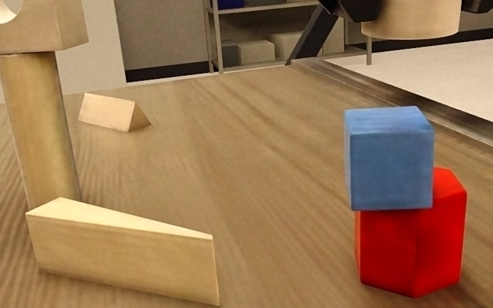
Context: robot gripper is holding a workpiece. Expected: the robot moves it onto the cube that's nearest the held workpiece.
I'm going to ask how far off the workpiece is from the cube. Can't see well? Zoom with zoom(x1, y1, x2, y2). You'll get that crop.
zoom(243, 0, 493, 250)
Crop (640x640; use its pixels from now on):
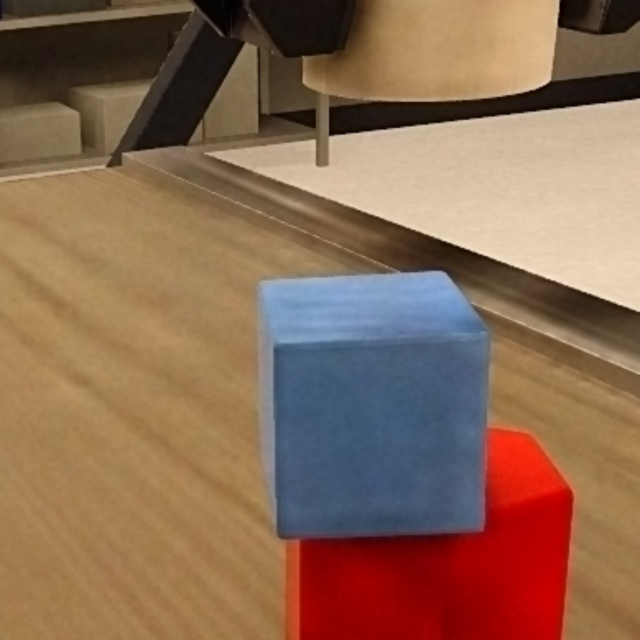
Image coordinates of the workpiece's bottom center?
(422, 79)
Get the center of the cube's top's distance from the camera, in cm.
19.6 cm
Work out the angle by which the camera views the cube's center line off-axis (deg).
73.5
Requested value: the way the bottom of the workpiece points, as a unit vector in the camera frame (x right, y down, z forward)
[0.06, 0.92, 0.38]
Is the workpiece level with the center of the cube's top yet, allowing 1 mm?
No
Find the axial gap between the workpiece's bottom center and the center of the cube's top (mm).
31.7
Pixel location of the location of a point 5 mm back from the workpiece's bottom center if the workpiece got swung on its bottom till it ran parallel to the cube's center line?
(424, 37)
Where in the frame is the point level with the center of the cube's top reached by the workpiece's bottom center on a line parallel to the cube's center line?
(416, 327)
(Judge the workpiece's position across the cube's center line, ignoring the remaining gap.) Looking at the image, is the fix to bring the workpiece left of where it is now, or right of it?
The fix is to bring it left.
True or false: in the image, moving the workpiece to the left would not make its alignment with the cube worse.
True
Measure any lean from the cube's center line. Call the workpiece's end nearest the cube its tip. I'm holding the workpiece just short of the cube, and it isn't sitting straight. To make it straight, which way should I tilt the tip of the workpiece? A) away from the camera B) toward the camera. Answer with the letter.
B
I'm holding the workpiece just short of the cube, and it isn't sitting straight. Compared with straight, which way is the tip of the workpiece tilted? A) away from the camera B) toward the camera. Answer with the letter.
A
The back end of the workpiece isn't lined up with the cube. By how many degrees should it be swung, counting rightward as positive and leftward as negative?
-1.7°
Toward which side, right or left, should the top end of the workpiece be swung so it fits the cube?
left
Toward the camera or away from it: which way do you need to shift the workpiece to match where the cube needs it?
Away
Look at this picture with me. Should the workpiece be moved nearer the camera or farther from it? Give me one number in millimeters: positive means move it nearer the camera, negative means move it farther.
-11.3 mm
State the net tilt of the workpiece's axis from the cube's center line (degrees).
2.8
